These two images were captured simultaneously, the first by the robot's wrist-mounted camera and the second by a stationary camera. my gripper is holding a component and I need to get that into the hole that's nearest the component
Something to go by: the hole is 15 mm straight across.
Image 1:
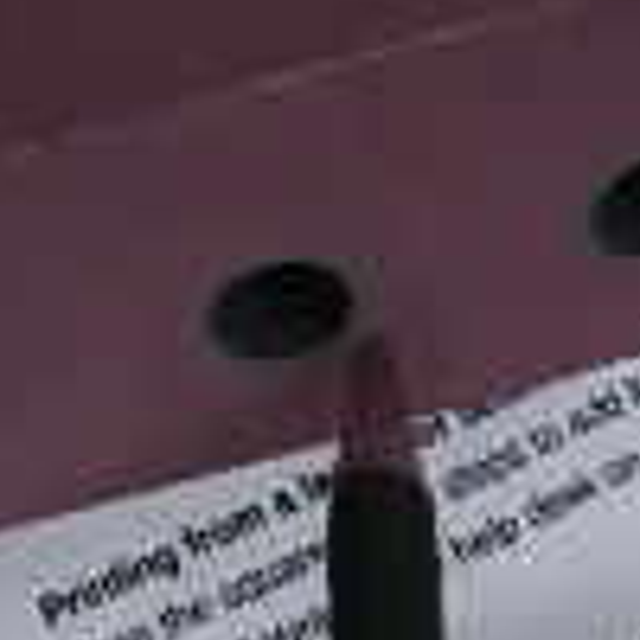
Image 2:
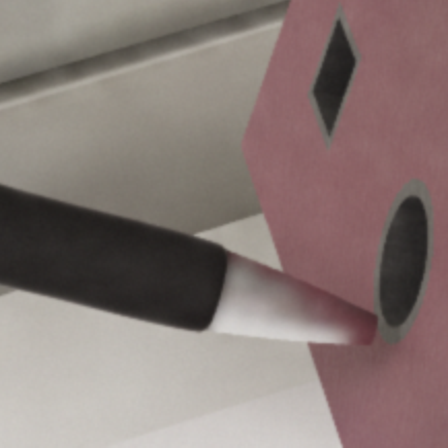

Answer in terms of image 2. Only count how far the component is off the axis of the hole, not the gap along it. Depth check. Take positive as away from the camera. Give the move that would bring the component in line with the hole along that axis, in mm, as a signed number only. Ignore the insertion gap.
+4.7
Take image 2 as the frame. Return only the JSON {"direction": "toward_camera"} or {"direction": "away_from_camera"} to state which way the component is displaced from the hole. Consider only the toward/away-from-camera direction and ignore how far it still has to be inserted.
{"direction": "toward_camera"}
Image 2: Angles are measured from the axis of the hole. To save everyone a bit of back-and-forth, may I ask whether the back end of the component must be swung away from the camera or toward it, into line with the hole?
Toward
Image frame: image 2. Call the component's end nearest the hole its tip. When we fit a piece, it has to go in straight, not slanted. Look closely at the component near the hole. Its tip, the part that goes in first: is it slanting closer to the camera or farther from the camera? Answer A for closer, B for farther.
A
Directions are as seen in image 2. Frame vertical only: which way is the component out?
Toward the bottom
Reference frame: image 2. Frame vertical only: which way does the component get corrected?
Toward the top
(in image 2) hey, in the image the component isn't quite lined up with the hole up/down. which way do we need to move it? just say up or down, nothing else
up
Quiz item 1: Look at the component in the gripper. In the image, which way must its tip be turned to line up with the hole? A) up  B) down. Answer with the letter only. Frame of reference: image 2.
A
